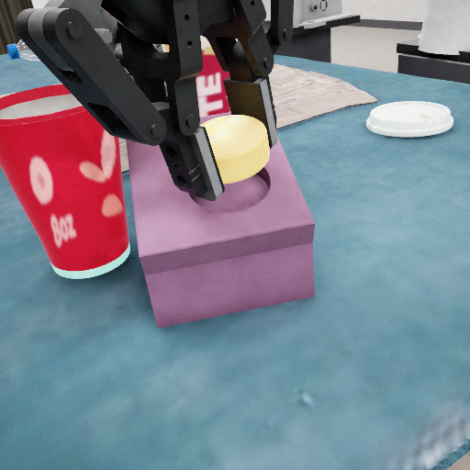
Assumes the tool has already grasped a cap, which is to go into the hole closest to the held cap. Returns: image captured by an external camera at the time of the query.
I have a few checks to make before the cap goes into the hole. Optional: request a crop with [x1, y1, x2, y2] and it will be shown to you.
[130, 100, 320, 290]
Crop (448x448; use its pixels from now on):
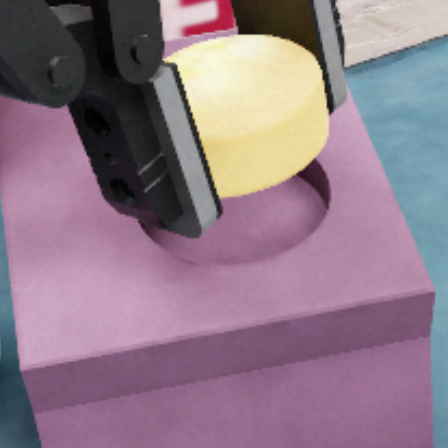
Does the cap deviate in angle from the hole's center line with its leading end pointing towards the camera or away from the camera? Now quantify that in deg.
7.4 degrees towards
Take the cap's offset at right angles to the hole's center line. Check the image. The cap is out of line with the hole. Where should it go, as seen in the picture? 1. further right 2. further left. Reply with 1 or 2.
2
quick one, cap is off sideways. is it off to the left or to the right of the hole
to the right
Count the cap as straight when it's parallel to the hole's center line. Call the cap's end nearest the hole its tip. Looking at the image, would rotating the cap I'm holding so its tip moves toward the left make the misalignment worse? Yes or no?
No
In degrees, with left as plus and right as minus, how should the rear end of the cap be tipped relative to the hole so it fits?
-7.2°
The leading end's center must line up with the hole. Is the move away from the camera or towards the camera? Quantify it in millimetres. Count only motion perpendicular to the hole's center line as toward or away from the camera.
2.3 mm away
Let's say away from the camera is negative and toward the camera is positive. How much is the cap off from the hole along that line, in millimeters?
+2.3 mm
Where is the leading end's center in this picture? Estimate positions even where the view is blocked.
(239, 147)
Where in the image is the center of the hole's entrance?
(232, 194)
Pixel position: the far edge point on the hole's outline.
(228, 129)
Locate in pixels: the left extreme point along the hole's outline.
(134, 200)
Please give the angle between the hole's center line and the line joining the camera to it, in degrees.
46.2
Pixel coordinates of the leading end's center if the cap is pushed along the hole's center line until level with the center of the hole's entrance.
(242, 200)
